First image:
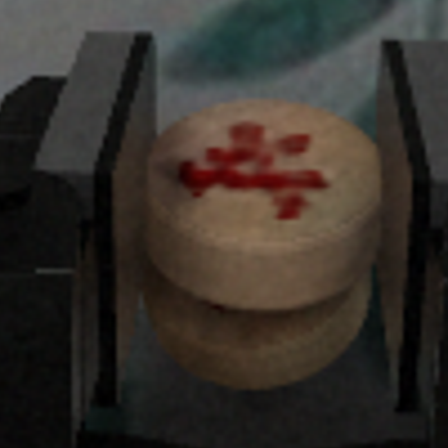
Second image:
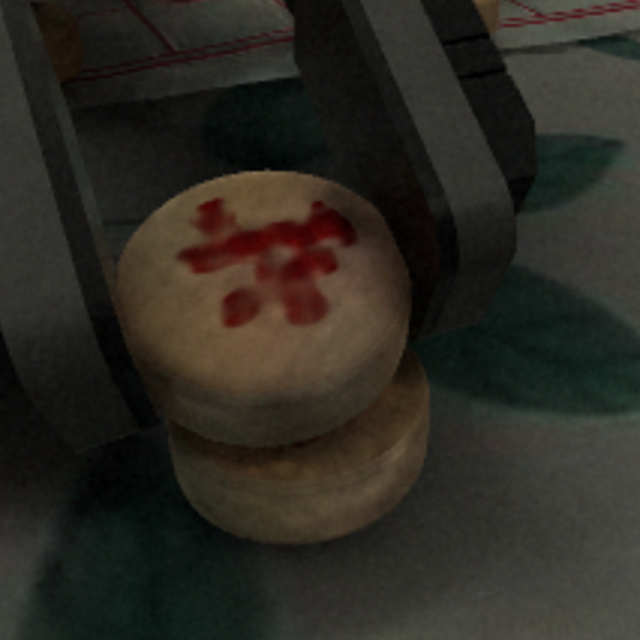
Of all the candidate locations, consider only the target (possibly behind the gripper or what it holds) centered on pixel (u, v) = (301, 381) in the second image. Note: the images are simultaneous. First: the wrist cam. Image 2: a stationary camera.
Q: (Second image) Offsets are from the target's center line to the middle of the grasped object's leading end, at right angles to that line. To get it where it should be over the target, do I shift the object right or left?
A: right

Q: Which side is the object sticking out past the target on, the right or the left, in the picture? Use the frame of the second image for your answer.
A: left

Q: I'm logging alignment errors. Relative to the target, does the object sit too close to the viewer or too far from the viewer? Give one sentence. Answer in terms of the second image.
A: It sits too far from the viewer.

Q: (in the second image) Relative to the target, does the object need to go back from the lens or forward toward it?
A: Forward toward the lens, 2 mm.

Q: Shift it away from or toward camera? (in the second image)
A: Toward

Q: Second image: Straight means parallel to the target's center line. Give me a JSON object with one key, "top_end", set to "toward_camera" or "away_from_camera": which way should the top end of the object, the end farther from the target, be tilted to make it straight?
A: {"top_end": "away_from_camera"}

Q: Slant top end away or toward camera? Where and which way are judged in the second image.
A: away

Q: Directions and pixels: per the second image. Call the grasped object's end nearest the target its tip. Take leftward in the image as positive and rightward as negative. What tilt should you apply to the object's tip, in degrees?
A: 2°

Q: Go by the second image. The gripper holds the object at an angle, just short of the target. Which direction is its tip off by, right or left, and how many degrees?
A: Right, 2 degrees

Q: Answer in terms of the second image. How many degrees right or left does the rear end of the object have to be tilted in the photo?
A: 2° right.
